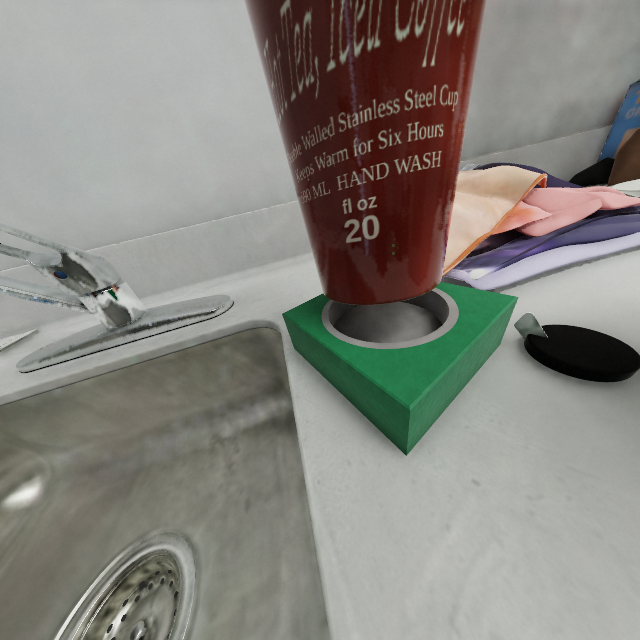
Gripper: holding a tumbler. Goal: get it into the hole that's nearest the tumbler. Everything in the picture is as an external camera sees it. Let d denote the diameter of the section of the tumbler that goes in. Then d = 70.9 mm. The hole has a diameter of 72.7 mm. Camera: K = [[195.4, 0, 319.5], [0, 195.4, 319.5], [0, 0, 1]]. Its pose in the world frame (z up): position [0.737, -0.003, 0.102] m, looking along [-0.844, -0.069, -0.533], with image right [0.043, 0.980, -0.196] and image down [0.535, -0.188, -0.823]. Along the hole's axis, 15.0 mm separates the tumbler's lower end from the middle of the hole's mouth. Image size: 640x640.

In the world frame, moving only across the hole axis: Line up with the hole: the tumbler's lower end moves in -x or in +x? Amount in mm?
4.0 mm +x
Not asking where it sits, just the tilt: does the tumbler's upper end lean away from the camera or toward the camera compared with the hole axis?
away
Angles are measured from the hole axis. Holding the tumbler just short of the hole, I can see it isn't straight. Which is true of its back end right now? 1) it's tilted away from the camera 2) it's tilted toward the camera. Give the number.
1
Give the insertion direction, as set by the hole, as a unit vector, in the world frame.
[0.00, 0.00, -1.00]
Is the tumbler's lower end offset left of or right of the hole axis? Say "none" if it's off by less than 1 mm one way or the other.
left
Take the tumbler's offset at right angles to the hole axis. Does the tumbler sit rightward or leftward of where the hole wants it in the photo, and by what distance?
Leftward, 3.1 mm
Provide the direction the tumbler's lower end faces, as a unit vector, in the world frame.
[0.10, -0.01, -0.99]
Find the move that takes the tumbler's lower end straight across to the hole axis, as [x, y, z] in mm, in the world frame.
[4.0, 2.1, 0.0]
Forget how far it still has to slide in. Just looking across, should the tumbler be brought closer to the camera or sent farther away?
closer
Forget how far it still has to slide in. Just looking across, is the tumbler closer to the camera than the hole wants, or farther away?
farther away
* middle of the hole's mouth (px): (382,306)
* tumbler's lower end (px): (376,283)
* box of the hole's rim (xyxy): [328, 282, 448, 342]
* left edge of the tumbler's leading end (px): (324,288)
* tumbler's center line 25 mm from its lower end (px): (374,241)
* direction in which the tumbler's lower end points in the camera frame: [0.19, 0.88, 0.44]
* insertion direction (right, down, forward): [0.20, 0.82, 0.53]
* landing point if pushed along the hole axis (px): (377,303)
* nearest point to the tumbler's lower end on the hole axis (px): (382,285)
